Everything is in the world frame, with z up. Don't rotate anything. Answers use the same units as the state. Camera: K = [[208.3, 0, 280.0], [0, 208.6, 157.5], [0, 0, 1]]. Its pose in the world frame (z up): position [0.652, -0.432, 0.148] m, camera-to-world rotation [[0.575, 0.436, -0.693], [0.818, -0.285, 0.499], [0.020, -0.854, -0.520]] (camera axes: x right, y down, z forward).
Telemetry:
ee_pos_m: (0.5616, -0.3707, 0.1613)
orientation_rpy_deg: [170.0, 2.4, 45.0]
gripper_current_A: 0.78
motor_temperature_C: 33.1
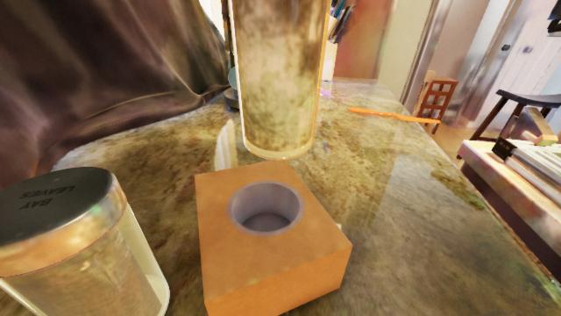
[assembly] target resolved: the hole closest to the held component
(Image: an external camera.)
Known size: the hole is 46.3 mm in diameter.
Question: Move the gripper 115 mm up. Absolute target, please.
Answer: (0.5616, -0.3707, 0.2763)
